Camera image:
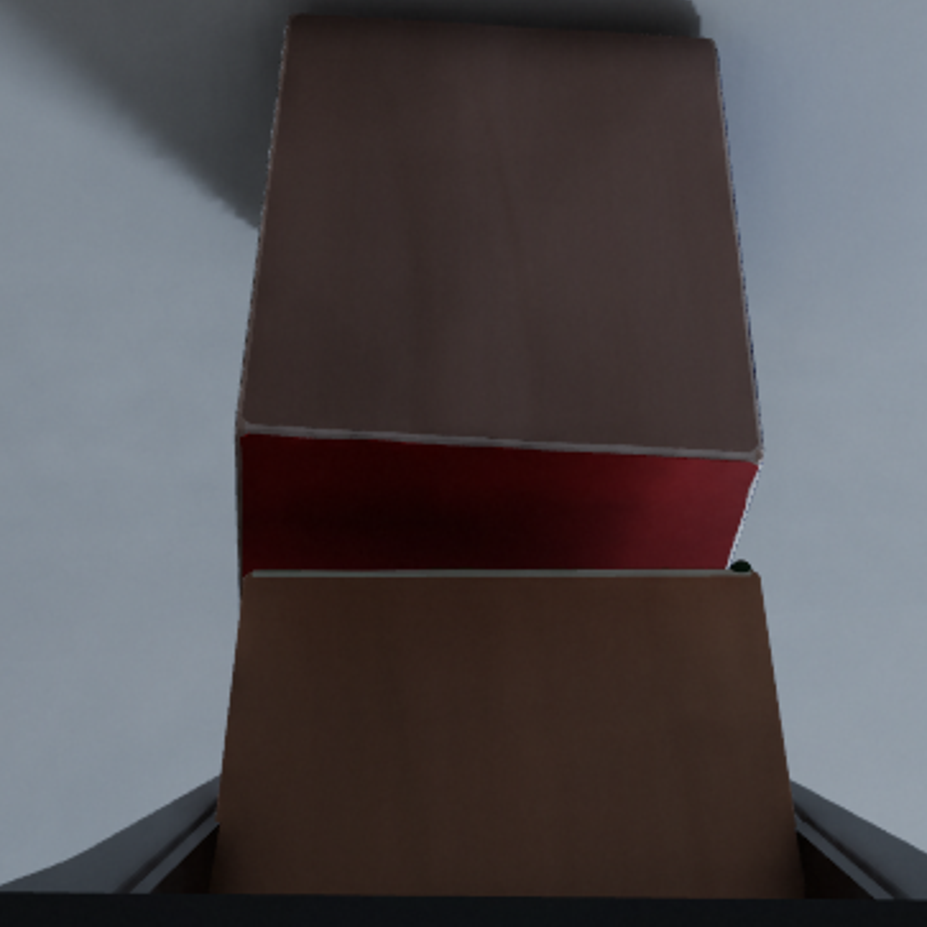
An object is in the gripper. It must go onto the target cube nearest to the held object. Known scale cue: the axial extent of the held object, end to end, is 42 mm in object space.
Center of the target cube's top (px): (481, 573)
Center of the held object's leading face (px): (503, 705)
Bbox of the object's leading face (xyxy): [243, 553, 760, 837]
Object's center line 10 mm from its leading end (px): (505, 837)
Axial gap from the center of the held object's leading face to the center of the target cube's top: 7.6 mm
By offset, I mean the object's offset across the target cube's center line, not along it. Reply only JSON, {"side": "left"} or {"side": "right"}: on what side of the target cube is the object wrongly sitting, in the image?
{"side": "right"}
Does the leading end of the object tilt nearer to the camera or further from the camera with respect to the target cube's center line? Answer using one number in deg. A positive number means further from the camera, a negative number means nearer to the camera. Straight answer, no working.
8
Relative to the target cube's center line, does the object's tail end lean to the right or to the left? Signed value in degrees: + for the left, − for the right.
-1
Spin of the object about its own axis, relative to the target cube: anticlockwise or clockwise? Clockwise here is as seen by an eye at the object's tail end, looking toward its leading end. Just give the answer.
Anticlockwise
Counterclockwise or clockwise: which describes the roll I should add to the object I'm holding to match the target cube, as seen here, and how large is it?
Clockwise, 5°.
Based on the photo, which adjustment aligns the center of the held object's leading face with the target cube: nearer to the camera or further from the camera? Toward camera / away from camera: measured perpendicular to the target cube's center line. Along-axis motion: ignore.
Nearer
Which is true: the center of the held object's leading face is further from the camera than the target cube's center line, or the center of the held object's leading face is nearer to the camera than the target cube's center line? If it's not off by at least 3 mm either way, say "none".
Further
